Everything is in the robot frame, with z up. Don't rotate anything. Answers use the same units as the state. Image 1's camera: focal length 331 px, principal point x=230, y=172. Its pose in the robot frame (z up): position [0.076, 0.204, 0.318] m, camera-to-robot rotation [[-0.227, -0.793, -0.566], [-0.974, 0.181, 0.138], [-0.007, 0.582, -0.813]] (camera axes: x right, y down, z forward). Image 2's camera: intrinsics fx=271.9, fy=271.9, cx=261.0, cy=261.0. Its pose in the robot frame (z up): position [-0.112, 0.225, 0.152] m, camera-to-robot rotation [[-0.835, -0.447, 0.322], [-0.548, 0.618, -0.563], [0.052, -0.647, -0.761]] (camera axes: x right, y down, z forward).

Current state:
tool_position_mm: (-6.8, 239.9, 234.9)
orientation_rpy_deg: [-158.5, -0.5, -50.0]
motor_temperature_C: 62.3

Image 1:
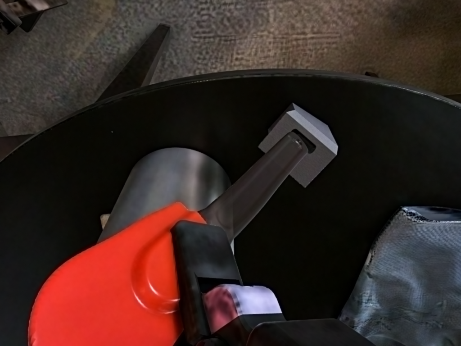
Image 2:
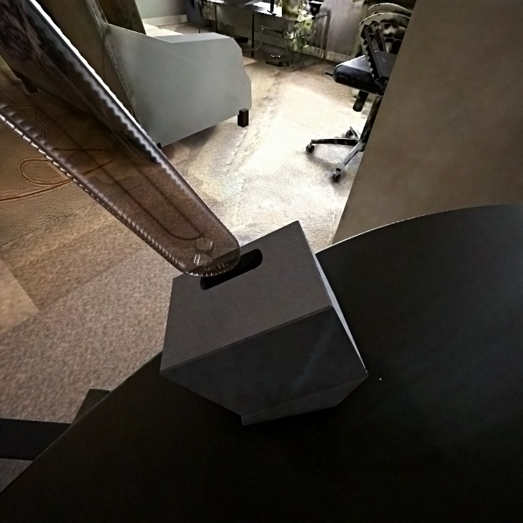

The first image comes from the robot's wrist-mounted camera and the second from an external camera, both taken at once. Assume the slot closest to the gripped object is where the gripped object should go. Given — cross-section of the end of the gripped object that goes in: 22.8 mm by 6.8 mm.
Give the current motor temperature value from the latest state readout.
62.3 C

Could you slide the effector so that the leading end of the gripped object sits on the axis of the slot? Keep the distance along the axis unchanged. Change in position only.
(-0.2, -2.2, 0.6)

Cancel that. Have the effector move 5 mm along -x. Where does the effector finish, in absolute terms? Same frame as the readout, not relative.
(-11.8, 239.9, 234.9)
